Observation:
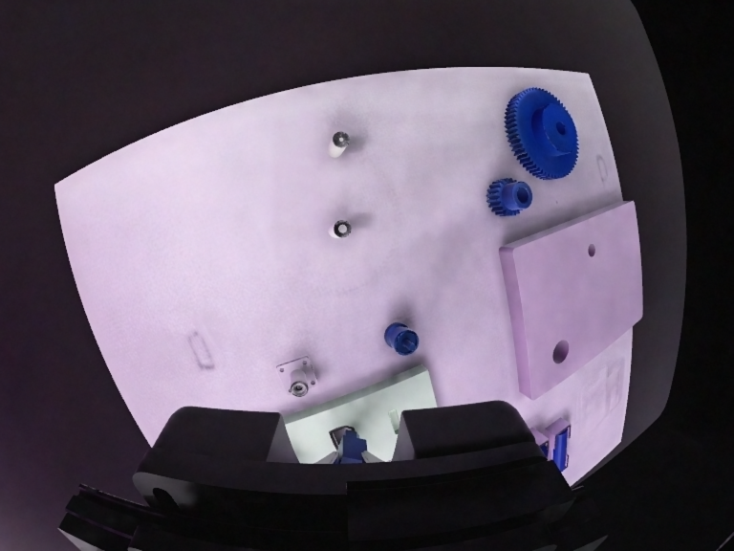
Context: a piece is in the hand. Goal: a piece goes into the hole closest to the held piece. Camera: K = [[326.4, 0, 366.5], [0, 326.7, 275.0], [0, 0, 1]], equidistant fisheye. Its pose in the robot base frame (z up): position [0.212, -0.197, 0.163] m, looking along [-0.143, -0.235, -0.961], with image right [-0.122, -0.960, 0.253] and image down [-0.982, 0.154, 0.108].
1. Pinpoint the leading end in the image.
(348, 443)
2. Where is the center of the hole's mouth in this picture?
(346, 442)
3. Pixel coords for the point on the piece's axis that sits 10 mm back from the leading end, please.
(349, 454)
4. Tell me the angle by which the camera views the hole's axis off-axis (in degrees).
37.0°
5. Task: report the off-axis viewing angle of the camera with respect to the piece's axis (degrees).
36.8°
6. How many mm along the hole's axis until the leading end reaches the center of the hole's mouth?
5.1 mm
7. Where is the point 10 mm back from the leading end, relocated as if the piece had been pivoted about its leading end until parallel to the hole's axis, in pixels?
(353, 453)
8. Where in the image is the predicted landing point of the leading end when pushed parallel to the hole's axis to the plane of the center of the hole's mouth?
(347, 437)
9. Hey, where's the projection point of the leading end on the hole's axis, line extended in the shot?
(348, 447)
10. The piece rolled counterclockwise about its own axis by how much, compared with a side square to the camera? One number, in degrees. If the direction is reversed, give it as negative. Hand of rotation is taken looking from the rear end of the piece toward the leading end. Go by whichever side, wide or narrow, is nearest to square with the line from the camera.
-15.9
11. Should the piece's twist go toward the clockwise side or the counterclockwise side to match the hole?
counterclockwise
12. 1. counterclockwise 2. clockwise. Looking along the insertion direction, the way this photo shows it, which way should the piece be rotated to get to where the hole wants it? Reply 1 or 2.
1
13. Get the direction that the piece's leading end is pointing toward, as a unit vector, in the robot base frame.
[-0.01, -0.20, -0.98]
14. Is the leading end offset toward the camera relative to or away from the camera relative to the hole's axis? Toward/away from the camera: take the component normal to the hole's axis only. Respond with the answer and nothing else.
toward
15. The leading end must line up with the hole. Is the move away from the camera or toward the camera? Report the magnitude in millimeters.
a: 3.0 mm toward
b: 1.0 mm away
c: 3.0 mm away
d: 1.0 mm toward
c
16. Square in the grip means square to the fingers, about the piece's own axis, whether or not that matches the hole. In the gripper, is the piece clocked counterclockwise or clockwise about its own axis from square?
clockwise
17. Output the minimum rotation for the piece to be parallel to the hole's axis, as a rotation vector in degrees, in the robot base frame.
[11, 0, 0]
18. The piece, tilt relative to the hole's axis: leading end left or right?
right
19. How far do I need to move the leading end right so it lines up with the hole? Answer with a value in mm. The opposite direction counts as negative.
-1.1
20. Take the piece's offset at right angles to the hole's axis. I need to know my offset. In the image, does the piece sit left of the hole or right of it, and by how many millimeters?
Right of it, 1.1 mm
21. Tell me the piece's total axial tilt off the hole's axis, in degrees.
11.4°
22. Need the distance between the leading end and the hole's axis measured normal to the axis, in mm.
3.2 mm
